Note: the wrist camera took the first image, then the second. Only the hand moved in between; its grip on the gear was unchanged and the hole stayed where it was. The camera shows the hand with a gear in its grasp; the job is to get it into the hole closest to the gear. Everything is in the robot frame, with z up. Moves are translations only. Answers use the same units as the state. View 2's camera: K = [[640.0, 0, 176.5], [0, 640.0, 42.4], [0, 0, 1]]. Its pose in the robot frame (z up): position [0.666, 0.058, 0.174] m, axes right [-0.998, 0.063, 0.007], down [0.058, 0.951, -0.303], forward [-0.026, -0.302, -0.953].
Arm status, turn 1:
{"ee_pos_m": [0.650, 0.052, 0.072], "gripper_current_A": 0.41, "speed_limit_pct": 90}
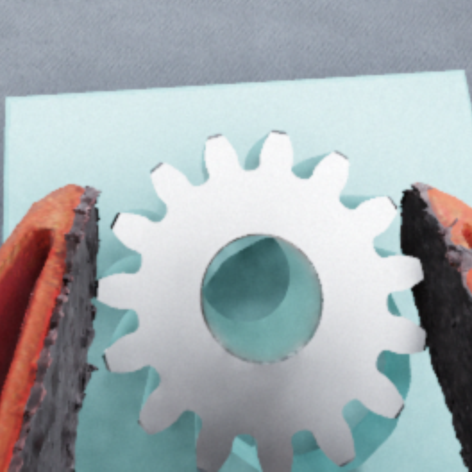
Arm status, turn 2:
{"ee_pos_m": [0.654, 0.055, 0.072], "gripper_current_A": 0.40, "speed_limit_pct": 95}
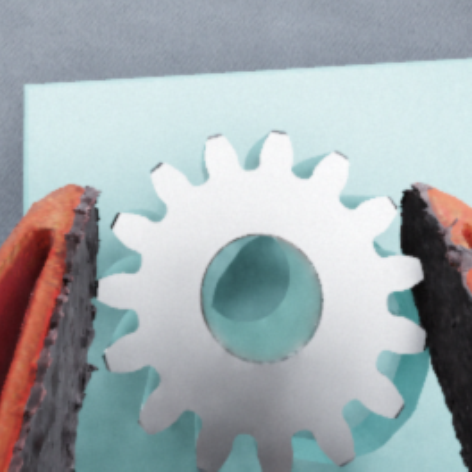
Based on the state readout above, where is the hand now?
[0.654, 0.055, 0.072]
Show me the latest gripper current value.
0.40 A
